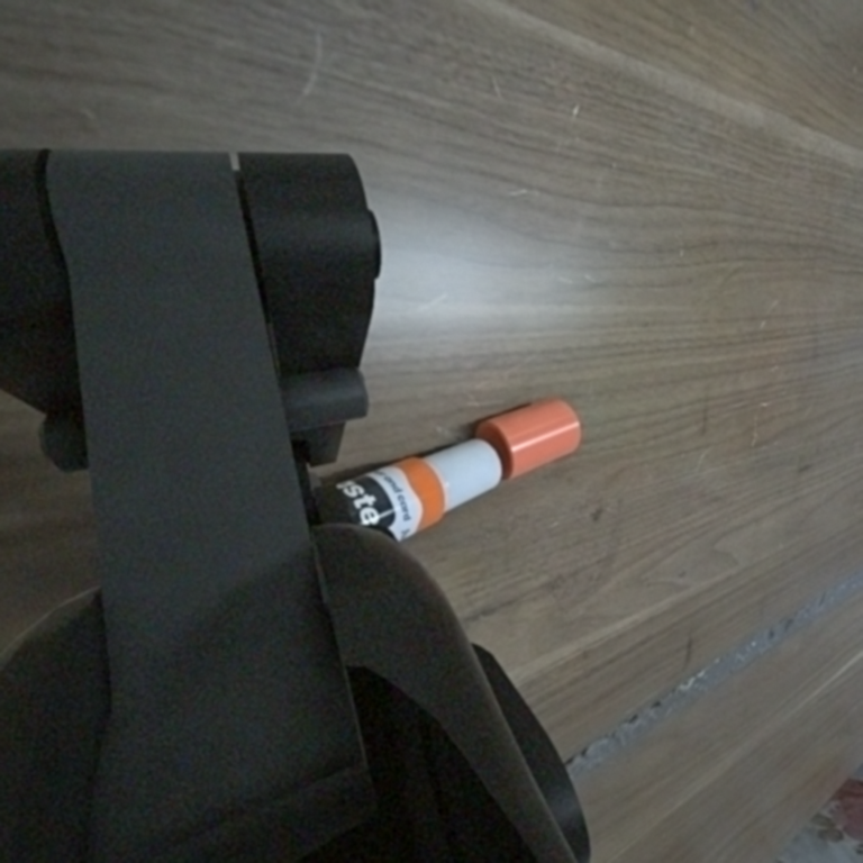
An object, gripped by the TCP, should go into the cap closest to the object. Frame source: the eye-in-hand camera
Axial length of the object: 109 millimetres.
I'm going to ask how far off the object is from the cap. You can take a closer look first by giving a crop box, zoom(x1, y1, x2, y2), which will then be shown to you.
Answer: zoom(330, 330, 640, 640)
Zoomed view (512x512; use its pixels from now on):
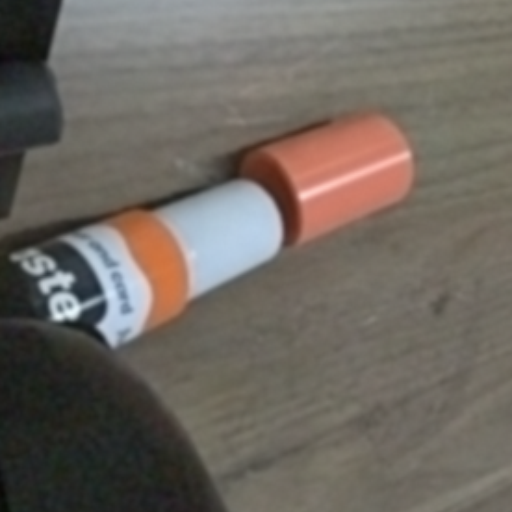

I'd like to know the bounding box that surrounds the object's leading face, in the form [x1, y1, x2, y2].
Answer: [217, 179, 282, 261]

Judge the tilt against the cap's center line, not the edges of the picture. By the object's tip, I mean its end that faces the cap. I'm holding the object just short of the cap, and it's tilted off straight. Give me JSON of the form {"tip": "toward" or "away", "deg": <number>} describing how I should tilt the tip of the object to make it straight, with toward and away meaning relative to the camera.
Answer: {"tip": "toward", "deg": 16}

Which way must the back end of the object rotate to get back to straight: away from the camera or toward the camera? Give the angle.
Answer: Away from the camera, 16°

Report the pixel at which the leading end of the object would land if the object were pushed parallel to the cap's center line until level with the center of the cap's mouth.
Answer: x=268, y=212

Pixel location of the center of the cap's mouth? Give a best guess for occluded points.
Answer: x=268, y=199

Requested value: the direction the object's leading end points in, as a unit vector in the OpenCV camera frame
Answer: [0.73, -0.24, 0.64]

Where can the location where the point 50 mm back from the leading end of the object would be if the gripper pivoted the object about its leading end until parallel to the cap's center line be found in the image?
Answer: x=56, y=297

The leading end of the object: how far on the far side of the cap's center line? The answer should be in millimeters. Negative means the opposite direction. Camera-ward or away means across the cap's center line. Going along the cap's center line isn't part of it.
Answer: 2.4

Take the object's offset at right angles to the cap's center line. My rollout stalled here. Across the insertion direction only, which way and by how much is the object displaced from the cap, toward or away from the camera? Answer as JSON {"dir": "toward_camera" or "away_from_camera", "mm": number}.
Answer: {"dir": "away_from_camera", "mm": 2.4}

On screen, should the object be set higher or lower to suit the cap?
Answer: higher

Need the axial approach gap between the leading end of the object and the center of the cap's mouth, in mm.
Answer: 6.0 mm
